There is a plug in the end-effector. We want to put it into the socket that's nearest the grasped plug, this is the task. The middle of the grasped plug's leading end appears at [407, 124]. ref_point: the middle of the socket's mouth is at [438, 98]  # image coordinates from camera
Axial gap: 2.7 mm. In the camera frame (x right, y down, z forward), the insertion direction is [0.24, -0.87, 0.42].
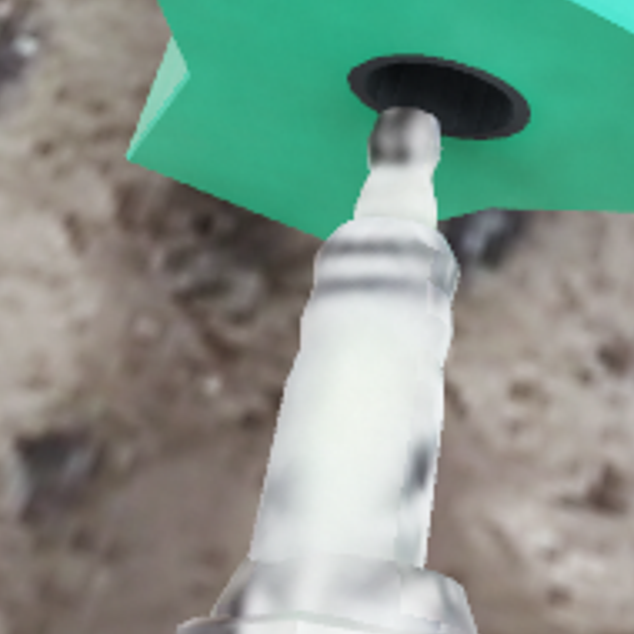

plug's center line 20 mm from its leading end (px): [370, 361]
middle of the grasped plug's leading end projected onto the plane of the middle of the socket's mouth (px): [415, 94]
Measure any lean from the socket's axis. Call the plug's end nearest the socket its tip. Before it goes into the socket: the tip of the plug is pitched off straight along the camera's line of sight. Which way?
Away from the lens
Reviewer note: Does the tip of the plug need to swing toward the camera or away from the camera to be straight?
The tip needs to swing 8.6° toward the camera.
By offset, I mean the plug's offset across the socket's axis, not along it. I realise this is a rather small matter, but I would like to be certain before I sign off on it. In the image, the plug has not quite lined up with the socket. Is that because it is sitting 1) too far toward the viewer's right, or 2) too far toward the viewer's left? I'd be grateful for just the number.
2
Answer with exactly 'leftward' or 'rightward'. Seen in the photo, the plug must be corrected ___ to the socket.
rightward
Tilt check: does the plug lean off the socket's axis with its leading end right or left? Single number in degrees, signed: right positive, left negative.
-6.1
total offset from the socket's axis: 1.9 mm
